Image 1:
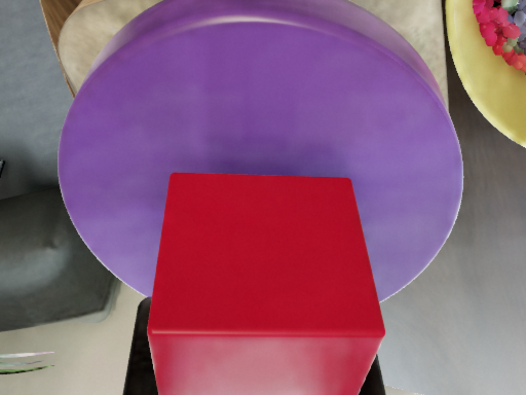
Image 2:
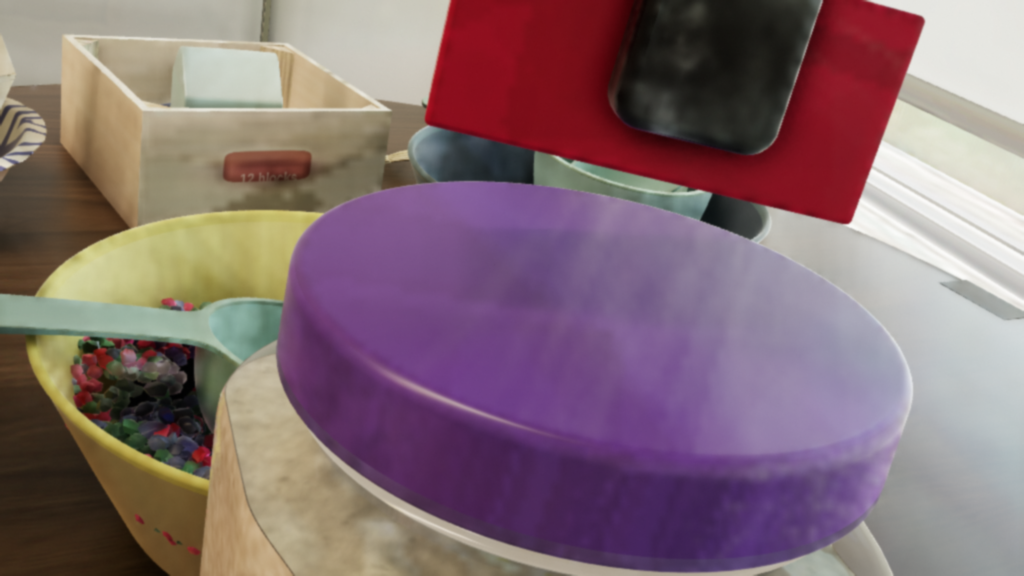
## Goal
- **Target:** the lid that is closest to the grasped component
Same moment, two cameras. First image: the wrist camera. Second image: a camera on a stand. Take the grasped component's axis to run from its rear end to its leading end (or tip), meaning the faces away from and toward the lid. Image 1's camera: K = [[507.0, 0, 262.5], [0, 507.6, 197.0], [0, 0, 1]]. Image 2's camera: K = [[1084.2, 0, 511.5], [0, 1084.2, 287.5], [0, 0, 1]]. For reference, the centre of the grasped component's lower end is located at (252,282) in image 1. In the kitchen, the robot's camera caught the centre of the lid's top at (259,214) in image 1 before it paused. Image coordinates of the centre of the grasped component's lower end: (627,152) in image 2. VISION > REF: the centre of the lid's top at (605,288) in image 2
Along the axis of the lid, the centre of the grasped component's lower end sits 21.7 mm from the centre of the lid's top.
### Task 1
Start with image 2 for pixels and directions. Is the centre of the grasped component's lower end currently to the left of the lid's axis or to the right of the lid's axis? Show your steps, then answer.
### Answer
Leading end at (627,152), lid at (605,288)
Gap along the axis ≈ 21.7 mm
Pushed straight on, it lands at (594,287)
Its miss has a component of 10.1 px left
Scale that way ≈ 6.57 px/mm
Offset = 10.1 / 6.57 = 1.5 mm
Answer: left
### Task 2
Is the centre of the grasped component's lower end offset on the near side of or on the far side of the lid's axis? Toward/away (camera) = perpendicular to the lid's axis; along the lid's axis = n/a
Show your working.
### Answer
Image 2: leading end at (627,152), lid at (605,288)
Image 1: leading end at (252,282), lid at (259,214)
Let g be the gap along the axis, d the offset away from image 2's camera, and s the offset to the right in image 2
s ≈ -1.5 mm
In image 2 it looks 19.8 mm out along the axis: 0.92 g + 0.39 d = 19.8
In image 1 it looks -0.4 mm across the axis (right is positive): 0.98 d - 0.21 s = -0.4
Solving: g = 21.8 mm, d = -0.7 mm
Answer: near side
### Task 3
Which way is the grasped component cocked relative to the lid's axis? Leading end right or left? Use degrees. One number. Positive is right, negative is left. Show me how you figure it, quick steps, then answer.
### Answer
Leading end at (627,152)
10 mm back along its center line: (647,85)
If it were straight, that would be at (644,85)
The difference has a component of 3.2 px right
At about 7.11 px/mm, that's 3.2 / 7.11 = 0.5 mm
Its rear end leans asin(0.5 / 10) = 3° that way, so its leading end points left
Answer: -3
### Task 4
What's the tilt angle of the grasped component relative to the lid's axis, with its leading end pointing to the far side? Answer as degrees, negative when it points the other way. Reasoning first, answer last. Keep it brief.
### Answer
Leading end at (627,152)
10 mm back along its center line: (647,85)
If it were straight, that would be at (644,85)
The difference has a component of 1.3 px to the far side
At about 1.5 px/mm, that's 1.3 / 1.5 = 0.9 mm
Its rear end leans asin(0.9 / 10) = 5° that way, so its leading end points to the near side
Answer: -5
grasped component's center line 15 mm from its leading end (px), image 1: (254,352)
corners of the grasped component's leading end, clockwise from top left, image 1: (169,169), (352,174), (305,355), (185,355)
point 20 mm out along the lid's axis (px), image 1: (254,281)
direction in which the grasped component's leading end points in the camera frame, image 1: [-0.03, -0.71, 0.71]
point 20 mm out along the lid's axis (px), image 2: (635,165)
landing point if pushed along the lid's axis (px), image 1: (257,208)
